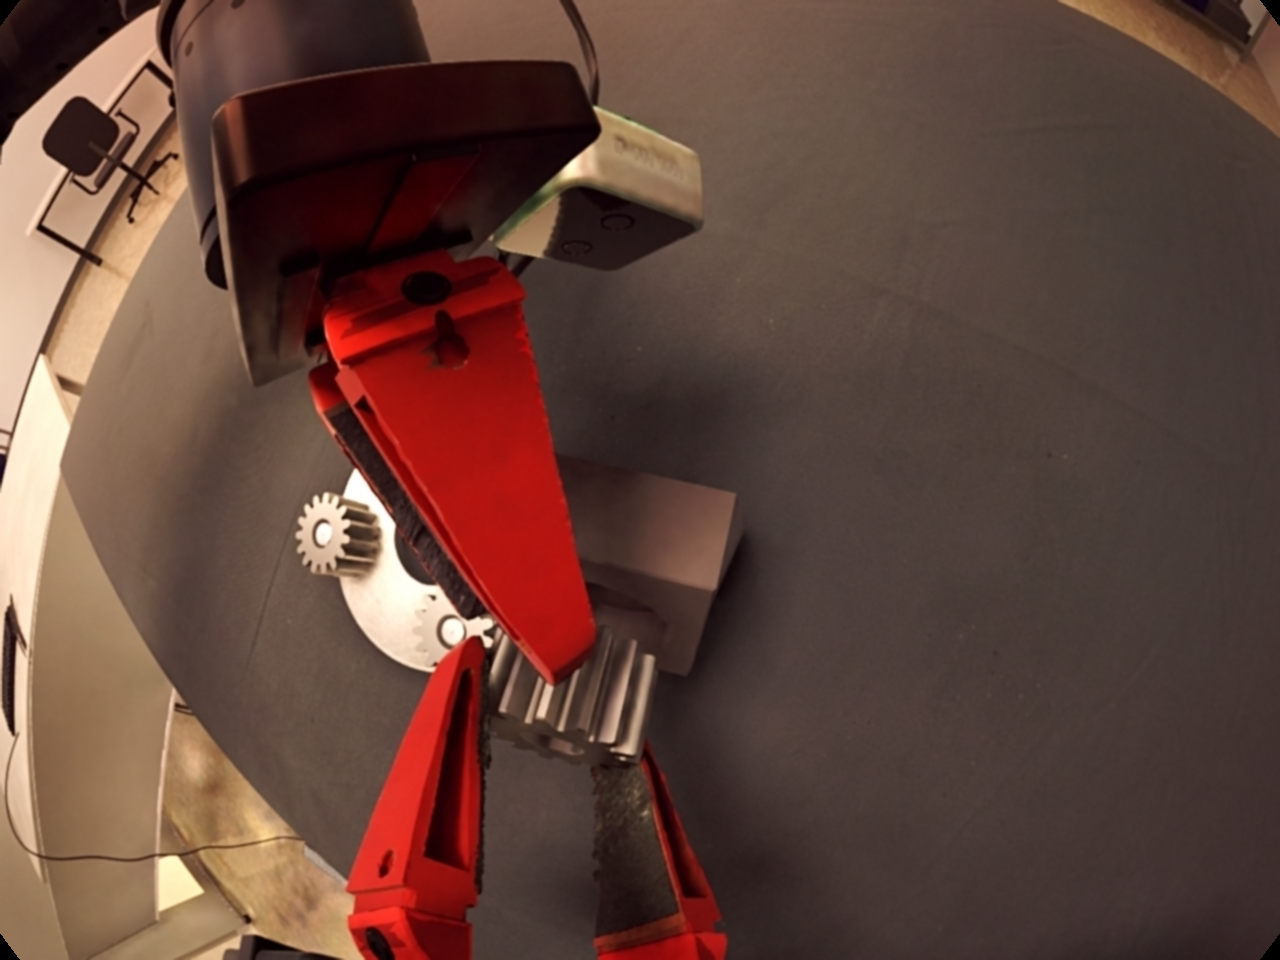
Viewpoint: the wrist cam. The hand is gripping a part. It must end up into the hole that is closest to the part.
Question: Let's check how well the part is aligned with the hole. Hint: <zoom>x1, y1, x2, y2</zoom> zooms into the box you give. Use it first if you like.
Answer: <zoom>300, 380, 760, 840</zoom>
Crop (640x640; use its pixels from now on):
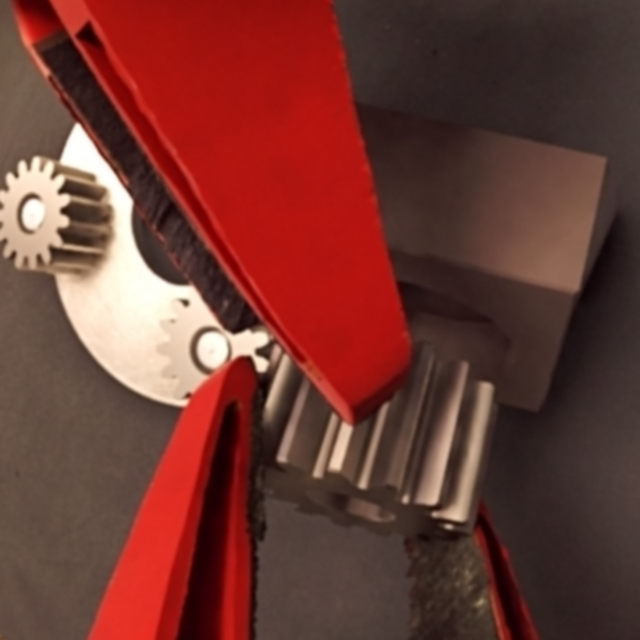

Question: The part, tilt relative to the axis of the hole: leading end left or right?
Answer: Left

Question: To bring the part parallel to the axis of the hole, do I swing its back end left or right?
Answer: Left

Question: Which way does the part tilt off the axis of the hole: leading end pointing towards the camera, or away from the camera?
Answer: Away

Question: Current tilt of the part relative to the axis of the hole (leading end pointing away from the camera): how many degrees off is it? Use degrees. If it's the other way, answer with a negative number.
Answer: +4

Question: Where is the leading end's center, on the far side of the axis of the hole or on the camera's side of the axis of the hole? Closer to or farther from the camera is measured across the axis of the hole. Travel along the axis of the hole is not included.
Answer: Camera's side

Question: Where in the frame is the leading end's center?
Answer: [385, 379]

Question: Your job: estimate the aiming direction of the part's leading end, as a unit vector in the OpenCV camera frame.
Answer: [0.19, -0.72, 0.66]

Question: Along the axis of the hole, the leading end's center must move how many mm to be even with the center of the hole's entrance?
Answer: 19.6 mm

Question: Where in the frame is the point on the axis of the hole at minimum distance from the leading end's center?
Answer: [388, 412]

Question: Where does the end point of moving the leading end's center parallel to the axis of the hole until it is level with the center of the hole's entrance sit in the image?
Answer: [417, 289]
